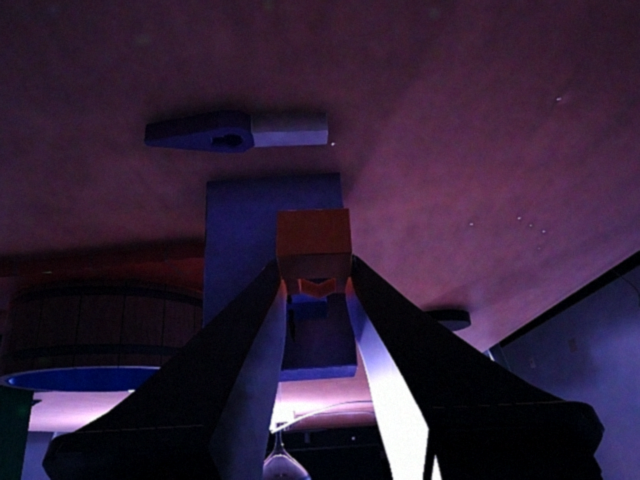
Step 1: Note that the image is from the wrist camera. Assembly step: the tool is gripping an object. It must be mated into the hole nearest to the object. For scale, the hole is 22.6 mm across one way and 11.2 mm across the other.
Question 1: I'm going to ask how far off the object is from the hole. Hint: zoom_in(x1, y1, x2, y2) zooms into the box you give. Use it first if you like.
zoom_in(200, 160, 410, 370)
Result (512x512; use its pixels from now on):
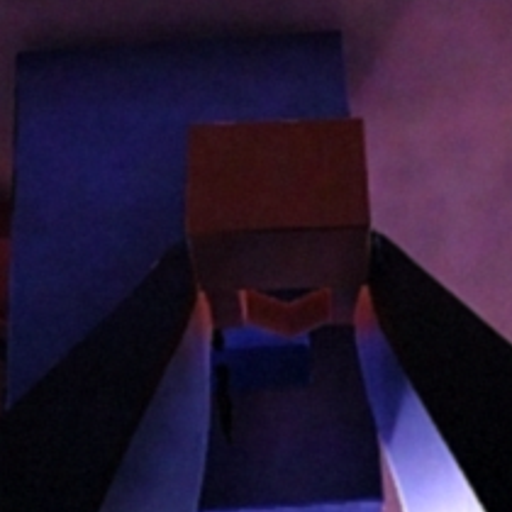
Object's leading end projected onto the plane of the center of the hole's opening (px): (292, 347)
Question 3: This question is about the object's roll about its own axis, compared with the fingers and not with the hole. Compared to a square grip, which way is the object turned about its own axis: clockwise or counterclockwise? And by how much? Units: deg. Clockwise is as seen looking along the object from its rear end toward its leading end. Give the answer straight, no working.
Clockwise, 2 degrees
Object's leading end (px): (289, 327)
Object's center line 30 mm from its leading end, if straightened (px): (281, 254)
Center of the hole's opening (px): (230, 351)
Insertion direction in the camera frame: [0.03, 0.38, 0.93]
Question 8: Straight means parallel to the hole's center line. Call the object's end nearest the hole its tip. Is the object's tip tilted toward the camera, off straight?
Yes.
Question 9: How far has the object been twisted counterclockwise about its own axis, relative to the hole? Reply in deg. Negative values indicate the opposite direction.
-2
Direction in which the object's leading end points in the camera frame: [0.03, 0.51, 0.86]
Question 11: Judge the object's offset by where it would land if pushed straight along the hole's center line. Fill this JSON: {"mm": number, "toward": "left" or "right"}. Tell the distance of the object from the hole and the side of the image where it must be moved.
{"mm": 8.8, "toward": "left"}
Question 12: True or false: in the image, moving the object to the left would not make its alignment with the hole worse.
True
